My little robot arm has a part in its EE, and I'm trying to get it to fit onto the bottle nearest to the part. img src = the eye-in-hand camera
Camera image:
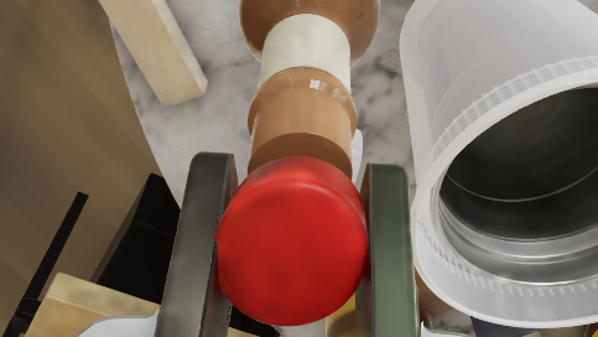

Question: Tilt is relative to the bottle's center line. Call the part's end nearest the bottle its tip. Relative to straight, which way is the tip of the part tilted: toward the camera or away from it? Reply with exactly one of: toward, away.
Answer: away
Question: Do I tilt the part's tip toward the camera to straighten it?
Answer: Yes.
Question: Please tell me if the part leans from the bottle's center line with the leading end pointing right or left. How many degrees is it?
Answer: 0°
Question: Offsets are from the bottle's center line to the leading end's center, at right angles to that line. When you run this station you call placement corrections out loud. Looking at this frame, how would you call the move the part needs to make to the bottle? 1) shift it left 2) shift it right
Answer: 2
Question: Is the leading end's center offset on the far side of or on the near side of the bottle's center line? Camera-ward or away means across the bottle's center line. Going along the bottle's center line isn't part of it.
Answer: Near side
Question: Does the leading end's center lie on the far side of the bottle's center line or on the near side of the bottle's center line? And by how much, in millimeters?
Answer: 5.7 mm to the near side
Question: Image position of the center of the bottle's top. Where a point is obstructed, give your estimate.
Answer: (300, 175)
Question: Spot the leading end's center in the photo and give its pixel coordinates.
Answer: (296, 224)
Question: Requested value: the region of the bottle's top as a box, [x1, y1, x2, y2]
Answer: [247, 132, 353, 213]
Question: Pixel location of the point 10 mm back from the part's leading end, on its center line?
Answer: (294, 252)
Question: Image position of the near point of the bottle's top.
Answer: (301, 132)
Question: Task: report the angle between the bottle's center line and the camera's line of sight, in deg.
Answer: 40
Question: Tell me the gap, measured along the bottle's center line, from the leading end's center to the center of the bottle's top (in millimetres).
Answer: 19.8
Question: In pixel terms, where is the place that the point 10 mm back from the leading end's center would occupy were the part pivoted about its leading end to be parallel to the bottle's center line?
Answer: (294, 269)
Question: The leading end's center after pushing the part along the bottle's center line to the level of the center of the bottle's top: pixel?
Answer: (297, 154)
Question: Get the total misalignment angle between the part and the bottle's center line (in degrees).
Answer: 20
